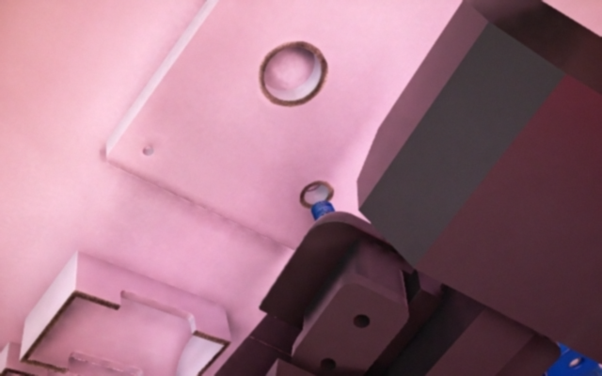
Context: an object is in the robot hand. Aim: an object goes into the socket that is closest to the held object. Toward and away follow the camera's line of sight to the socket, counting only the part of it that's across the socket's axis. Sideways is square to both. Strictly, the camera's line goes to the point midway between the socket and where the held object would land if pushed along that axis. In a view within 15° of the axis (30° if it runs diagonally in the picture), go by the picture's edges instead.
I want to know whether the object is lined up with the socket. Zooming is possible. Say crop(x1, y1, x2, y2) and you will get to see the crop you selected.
crop(260, 170, 360, 270)
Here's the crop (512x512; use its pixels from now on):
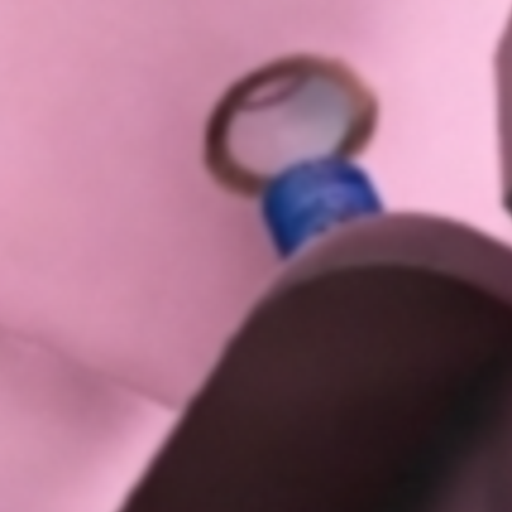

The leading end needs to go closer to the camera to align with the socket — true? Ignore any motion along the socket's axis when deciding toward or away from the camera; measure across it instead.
Yes

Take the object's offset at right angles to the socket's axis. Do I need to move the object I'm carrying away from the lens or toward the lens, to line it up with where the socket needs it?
I need to move it toward the lens.

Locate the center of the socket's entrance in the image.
(290, 129)

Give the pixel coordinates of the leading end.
(316, 198)

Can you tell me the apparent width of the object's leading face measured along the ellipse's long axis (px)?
113 px

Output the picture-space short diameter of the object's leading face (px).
85 px

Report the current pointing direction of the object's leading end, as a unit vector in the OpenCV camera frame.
[-0.24, -0.57, 0.78]

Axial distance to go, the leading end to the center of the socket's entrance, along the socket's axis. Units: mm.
3.8 mm

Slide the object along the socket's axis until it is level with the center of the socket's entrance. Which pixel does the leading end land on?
(302, 166)
